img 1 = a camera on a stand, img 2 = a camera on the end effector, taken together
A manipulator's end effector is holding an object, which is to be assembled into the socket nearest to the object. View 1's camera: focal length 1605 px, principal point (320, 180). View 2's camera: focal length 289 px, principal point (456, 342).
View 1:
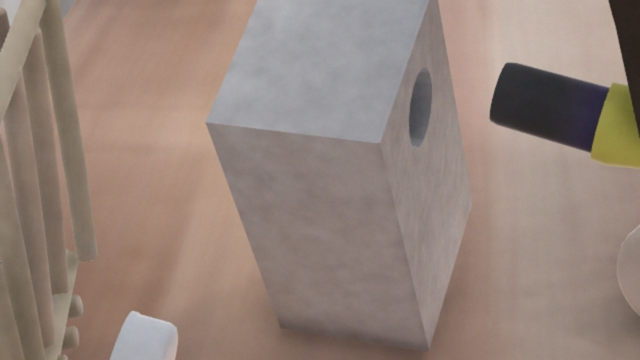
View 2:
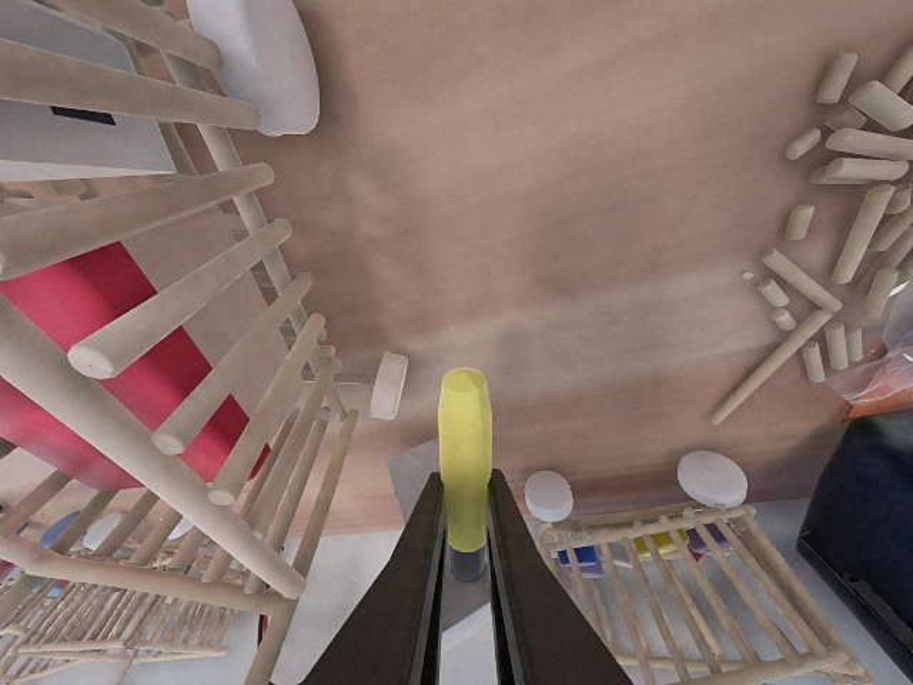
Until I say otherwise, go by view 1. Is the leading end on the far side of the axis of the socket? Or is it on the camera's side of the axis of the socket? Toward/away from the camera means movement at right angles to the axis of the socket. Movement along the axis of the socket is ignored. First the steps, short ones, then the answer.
View 1: leading end at (499, 91), socket at (420, 107)
View 2: leading end at (467, 560), socket at (467, 556)
Let g be the gap along the axis, d the offset away from view 1's camera, and s the offset downward in view 1
s ≈ -5.4 mm
In view 1 it looks 16.3 mm out along the axis: 0.97 g + 0.26 d = 16.3
In view 2 it looks -0.3 mm across the axis (right is positive): -0.85 d + 0.53 s = -0.3
Solving: g = 17.6 mm, d = -3.0 mm
Final answer: Camera's side
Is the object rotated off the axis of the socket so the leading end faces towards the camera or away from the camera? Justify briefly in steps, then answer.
If it were straight, the object would be seen about 78° from end-on
It's seen about 81° from end-on
Its rear end leans 81 - 78 = 3° away from the camera, so its leading end points towards the camera
Final answer: Towards
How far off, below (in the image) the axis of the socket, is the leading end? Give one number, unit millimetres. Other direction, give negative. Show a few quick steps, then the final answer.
Leading end at (499, 91), socket at (420, 107)
Gap along the axis ≈ 17.7 mm
Pushed straight in, it lands at (420, 83)
Its miss has a component of 24.6 px up in the image
Scale that way ≈ 4.56 px/mm
Offset = 24.6 / 4.56 = 5.4 mm
Final answer: -5.4
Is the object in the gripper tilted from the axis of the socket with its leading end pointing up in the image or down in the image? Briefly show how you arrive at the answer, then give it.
Leading end at (499, 91)
20 mm back along its center line: (589, 116)
If it were straight, that would be at (591, 101)
The difference has a component of 15.3 px down in the image
At about 4.73 px/mm, that's 15.3 / 4.73 = 3.2 mm
Its rear end leans asin(3.2 / 20) = 9° that way, so its leading end points up in the image
Final answer: Up
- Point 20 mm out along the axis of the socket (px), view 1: (509, 118)
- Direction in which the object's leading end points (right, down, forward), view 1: [-0.93, -0.28, 0.25]
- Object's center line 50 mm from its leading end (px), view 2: (463, 473)
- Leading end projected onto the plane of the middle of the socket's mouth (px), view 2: (468, 573)
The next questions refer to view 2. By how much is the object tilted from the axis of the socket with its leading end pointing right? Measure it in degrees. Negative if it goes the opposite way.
-1
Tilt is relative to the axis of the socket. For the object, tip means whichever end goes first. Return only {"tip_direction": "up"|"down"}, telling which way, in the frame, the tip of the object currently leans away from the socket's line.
{"tip_direction": "down"}
